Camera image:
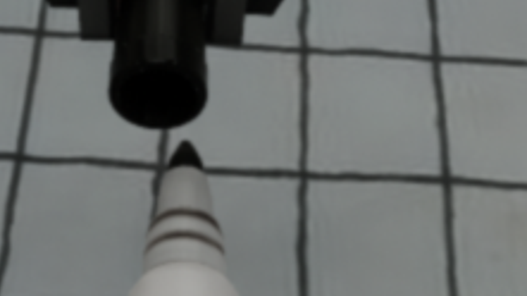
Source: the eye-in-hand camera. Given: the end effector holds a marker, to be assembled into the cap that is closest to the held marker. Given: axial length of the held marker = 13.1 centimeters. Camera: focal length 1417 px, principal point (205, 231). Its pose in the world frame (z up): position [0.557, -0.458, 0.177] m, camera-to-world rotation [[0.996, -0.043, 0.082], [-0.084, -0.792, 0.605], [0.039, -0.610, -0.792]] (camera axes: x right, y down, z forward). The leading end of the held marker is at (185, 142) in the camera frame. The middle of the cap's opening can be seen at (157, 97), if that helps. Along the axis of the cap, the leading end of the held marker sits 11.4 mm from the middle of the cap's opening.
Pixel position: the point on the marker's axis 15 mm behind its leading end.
(184, 215)

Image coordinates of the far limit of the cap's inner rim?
(157, 125)

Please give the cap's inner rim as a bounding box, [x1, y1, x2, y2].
[118, 69, 197, 124]

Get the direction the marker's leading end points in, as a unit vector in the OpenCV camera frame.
[0.00, -0.76, 0.65]

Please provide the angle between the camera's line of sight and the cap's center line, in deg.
46°

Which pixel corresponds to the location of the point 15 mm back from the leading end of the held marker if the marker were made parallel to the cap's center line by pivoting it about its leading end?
(184, 218)

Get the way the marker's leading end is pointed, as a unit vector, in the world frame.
[0.09, 0.99, -0.05]

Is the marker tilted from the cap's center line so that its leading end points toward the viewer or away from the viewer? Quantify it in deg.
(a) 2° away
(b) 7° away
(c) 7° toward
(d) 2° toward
a

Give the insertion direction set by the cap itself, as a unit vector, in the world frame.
[0.09, 1.00, -0.01]

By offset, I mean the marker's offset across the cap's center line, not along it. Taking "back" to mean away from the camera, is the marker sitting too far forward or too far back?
too far forward

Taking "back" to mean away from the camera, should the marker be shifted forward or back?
back

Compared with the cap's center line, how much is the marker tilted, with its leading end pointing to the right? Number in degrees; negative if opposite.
0

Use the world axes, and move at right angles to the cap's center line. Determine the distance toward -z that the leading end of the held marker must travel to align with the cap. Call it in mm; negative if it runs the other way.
2

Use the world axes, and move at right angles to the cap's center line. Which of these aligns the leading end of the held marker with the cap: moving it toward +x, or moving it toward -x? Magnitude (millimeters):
-x, 5 mm
